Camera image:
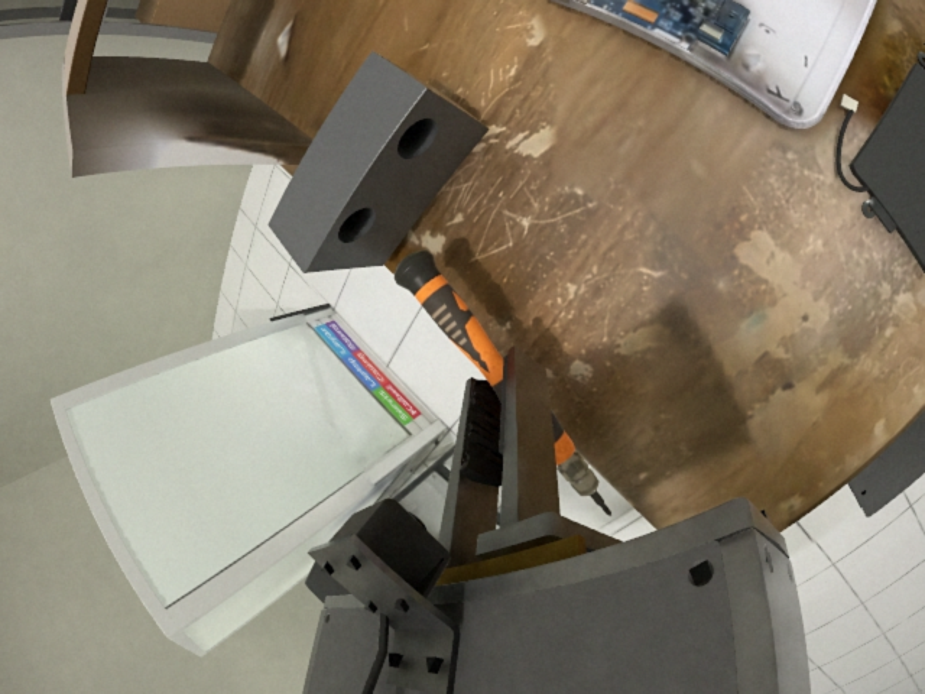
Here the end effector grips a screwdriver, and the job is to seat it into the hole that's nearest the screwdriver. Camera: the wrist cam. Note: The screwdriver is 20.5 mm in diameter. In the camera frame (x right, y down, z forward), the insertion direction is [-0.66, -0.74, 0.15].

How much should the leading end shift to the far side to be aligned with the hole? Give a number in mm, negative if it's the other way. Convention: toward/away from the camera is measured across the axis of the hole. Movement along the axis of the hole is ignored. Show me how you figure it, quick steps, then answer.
Leading end at (405, 258), hole at (357, 225)
Gap along the axis ≈ 30.2 mm
Pushed straight in, it lands at (366, 215)
Its miss has a component of 0.8 px to the near side
Scale that way ≈ 1.09 px/mm
Offset = 0.8 / 1.09 = 0.7 mm
Answer: 0.7
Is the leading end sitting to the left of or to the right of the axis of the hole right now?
Right
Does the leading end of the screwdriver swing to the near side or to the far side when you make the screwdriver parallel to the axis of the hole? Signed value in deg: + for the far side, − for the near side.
8
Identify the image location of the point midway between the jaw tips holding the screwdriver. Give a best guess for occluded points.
(505, 377)
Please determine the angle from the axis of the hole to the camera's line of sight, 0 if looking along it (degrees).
58
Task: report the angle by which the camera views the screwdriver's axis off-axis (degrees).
75
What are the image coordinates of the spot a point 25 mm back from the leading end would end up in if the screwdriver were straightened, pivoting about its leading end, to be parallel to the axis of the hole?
(442, 298)
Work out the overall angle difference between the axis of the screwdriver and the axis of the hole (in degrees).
9
